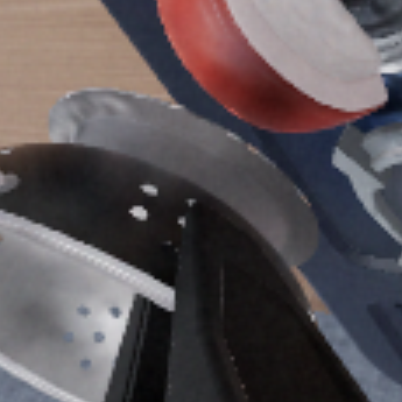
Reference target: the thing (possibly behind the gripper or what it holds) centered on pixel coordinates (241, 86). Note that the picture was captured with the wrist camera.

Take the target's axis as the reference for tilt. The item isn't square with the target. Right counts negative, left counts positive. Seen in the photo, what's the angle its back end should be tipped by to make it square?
4°
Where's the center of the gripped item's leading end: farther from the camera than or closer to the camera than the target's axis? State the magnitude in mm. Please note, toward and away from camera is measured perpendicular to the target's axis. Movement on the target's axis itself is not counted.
2.5 mm farther
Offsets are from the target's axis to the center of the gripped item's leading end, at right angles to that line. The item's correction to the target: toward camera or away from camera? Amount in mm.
Toward camera, 2.5 mm.
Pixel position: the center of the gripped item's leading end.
(180, 183)
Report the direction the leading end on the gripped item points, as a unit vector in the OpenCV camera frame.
[0.39, -0.74, 0.55]
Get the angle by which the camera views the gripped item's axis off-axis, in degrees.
65
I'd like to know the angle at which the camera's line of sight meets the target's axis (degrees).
59
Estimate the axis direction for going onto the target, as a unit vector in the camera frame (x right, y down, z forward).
[0.46, -0.71, 0.53]
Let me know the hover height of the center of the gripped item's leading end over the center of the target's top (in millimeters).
25.4
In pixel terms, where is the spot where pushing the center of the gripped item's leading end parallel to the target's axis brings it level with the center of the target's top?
(238, 92)
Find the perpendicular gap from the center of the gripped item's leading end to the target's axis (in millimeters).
2.5
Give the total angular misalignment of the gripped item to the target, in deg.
4
